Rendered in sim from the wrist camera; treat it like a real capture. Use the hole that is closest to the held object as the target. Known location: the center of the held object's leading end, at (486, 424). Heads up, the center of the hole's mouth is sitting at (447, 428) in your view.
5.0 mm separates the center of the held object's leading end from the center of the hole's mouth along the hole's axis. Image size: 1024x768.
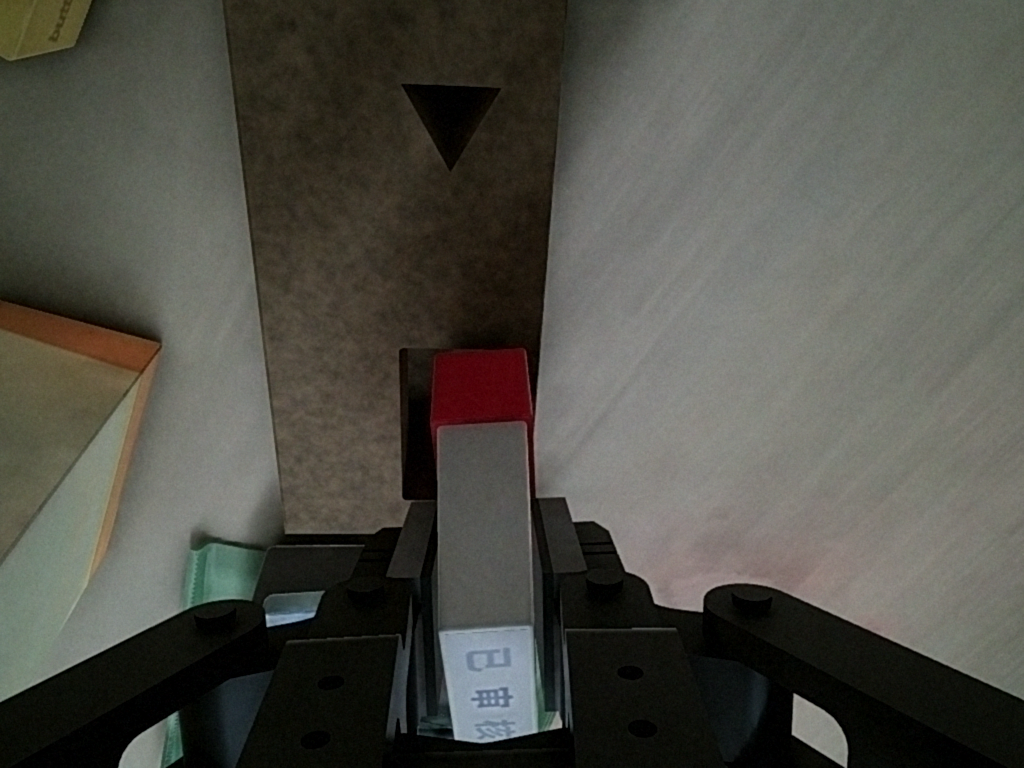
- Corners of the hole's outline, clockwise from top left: (398, 347), (497, 349), (489, 500), (402, 500)
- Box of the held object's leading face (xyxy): [434, 347, 531, 492]
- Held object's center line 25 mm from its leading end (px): (488, 507)
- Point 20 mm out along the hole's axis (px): (445, 485)
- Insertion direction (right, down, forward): [-0.06, -0.51, 0.86]
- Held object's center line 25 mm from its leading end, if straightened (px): (490, 499)
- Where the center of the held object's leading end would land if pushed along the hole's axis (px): (485, 411)
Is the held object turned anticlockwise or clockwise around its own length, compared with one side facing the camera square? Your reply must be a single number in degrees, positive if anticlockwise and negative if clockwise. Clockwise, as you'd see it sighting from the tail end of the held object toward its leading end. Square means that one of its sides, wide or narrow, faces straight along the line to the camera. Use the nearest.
3
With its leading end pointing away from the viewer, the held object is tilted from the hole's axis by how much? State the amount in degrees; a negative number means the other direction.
-5
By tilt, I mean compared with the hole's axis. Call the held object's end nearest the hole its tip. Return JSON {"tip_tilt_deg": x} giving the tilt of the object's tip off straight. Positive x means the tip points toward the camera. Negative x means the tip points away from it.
{"tip_tilt_deg": 5}
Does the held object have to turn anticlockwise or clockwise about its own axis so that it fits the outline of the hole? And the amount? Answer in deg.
6 degrees clockwise
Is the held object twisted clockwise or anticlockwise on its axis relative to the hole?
Anticlockwise
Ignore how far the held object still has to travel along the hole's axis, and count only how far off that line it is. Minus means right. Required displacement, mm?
8.3 mm
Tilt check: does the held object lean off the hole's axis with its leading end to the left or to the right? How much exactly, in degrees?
1 degree right
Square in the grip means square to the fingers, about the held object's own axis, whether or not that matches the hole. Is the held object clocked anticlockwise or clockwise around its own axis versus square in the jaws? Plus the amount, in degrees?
2 degrees anticlockwise
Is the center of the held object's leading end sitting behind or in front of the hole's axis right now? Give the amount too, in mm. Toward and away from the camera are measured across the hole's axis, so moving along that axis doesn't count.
4.2 mm in front
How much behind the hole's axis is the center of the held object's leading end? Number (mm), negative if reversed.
-4.2
